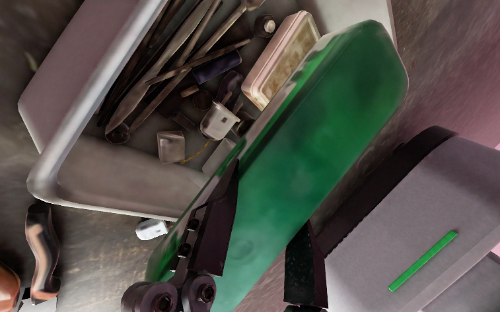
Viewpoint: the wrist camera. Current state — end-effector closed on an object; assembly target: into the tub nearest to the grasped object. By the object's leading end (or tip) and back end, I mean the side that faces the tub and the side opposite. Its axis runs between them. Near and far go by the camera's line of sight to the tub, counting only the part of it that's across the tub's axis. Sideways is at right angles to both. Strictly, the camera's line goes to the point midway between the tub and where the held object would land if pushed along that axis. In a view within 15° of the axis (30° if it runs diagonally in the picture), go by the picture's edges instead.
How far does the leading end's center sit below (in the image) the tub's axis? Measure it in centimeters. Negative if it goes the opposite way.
3.78

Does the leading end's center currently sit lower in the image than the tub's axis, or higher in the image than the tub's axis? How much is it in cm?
lower, 3.78 cm

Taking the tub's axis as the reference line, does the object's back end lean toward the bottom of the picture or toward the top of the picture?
up

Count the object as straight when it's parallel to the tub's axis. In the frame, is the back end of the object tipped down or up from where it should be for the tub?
up

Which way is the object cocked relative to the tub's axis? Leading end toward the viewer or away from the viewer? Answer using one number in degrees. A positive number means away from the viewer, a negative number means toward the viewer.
18.1

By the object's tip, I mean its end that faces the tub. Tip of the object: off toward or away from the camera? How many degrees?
Away, 18.1°

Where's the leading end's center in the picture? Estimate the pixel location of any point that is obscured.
(258, 172)

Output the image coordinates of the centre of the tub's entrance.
(263, 108)

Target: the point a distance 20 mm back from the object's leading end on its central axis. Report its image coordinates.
(269, 184)

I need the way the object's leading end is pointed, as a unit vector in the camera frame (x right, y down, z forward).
[-0.32, -0.34, 0.89]

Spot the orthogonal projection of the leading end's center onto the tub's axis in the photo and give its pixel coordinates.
(286, 124)

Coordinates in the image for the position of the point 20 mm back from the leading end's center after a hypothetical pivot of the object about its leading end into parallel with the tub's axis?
(273, 189)

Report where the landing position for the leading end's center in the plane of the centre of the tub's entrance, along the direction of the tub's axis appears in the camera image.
(241, 152)

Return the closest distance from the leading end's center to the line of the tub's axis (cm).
4.03 cm
